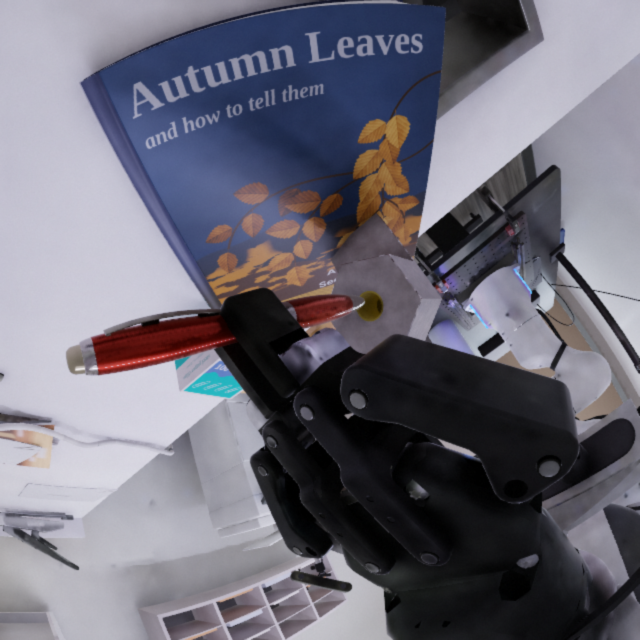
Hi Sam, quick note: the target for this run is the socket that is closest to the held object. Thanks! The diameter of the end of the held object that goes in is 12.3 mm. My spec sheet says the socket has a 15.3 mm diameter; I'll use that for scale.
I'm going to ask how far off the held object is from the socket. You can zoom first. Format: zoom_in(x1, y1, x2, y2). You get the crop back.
zoom_in(300, 260, 410, 370)
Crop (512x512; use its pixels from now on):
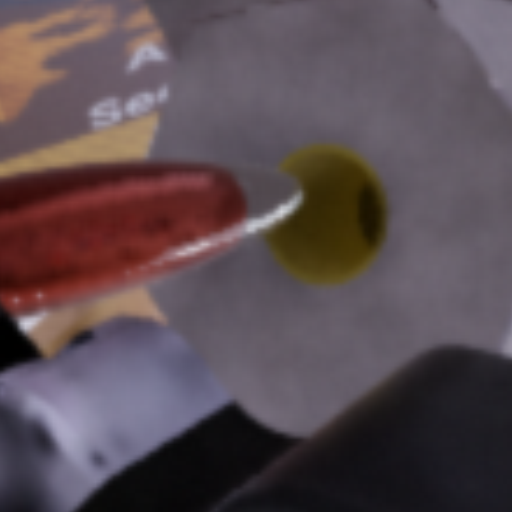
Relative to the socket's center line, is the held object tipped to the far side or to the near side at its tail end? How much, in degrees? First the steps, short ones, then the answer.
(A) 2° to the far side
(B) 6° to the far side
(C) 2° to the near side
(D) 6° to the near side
Leading end at (291, 192)
30 mm back along its center line: (115, 226)
If it were straight, that would be at (141, 196)
The difference has a component of 28.8 px to the far side
At about 8.6 px/mm, that's 28.8 / 8.6 = 3.3 mm
Its tail end leans asin(3.3 / 30) = 6° that way, so its leading end points to the near side
Answer: B
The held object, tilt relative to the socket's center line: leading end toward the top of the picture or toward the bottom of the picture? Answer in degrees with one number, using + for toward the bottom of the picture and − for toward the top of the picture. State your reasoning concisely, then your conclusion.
Leading end at (291, 192)
30 mm back along its center line: (115, 226)
If it were straight, that would be at (141, 196)
The difference has a component of 28.6 px toward the bottom of the picture
At about 10.44 px/mm, that's 28.6 / 10.44 = 2.7 mm
Its tail end leans asin(2.7 / 30) = 5° that way, so its leading end points toward the top of the picture
Answer: -5
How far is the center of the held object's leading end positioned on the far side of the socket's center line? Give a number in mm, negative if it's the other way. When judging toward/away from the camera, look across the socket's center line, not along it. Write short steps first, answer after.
Leading end at (291, 192), socket at (323, 215)
Gap along the axis ≈ 12.4 mm
Pushed straight in, it lands at (340, 191)
Its miss has a component of 17.3 px to the near side
Scale that way ≈ 7.45 px/mm
Offset = 17.3 / 7.45 = 2.3 mm
Answer: -2.3
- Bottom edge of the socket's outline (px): (326, 279)
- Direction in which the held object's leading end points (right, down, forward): [0.67, -0.15, 0.73]
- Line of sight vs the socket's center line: 27°
